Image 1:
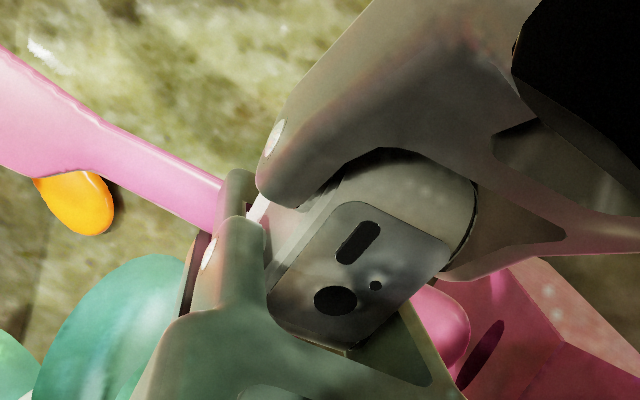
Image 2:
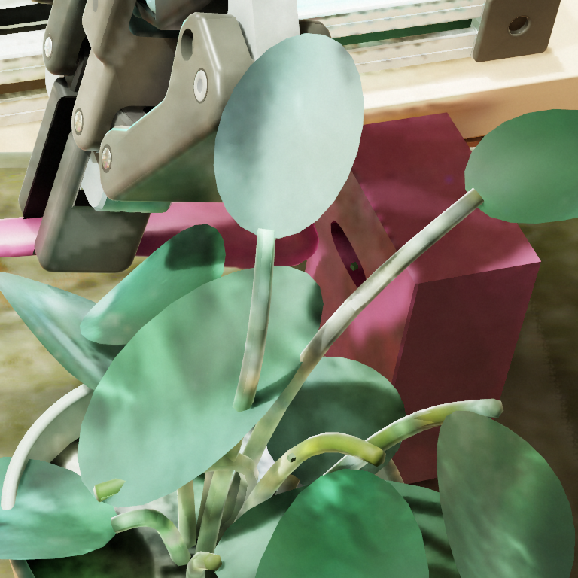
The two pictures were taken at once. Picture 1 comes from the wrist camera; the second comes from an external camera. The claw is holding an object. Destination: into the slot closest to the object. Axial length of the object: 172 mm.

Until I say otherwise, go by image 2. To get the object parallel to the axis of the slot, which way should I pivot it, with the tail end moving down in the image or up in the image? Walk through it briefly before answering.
Leading end at (317, 231)
50 mm back along its center line: (111, 239)
If it were straight, that would be at (115, 265)
The difference has a component of 26.8 px up in the image
At about 4.37 px/mm, that's 26.8 / 4.37 = 6.1 mm
Its tail end leans asin(6.1 / 50) = 7° that way, so its leading end points down in the image
Final answer: Down
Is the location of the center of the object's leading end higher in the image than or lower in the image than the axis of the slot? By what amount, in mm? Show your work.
Leading end at (317, 231), slot at (348, 256)
Gap along the axis ≈ 8.8 mm
Pushed straight in, it lands at (351, 226)
Its miss has a component of 29.4 px up in the image
Scale that way ≈ 4.16 px/mm
Offset = 29.4 / 4.16 = 7.1 mm
Final answer: Higher, 7.1 mm
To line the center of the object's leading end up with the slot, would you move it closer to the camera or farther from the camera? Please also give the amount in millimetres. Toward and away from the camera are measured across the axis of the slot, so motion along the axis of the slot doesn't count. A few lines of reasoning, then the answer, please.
Image 2: leading end at (317, 231), slot at (348, 256)
Image 1: leading end at (460, 356), slot at (479, 356)
Let g be the gap along the axis, d the offset away from image 2's camera, and s the offset downward in image 2
s ≈ -7.1 mm
In image 2 it looks 6.3 mm out along the axis: 0.93 g + 0.36 d = 6.3
In image 1 it looks 2.1 mm across the axis (down is positive): -0.92 d + 0.39 s = 2.1
Solving: g = 8.8 mm, d = -5.3 mm
Final answer: Farther, 5.3 mm
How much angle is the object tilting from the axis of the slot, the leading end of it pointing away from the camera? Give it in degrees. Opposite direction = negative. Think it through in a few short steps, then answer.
If it were straight, the object would be seen about 70° from end-on
It's seen about 71° from end-on
Its tail end leans 71 - 70 = 1° farther from the camera, so its leading end points closer to the camera
Final answer: -1
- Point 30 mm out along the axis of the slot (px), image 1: (378, 307)
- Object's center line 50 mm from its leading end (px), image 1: (284, 255)
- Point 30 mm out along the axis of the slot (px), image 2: (231, 276)
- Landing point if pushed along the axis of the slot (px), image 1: (492, 371)
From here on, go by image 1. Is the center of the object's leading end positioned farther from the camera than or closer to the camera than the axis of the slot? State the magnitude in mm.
Closer, 8.5 mm
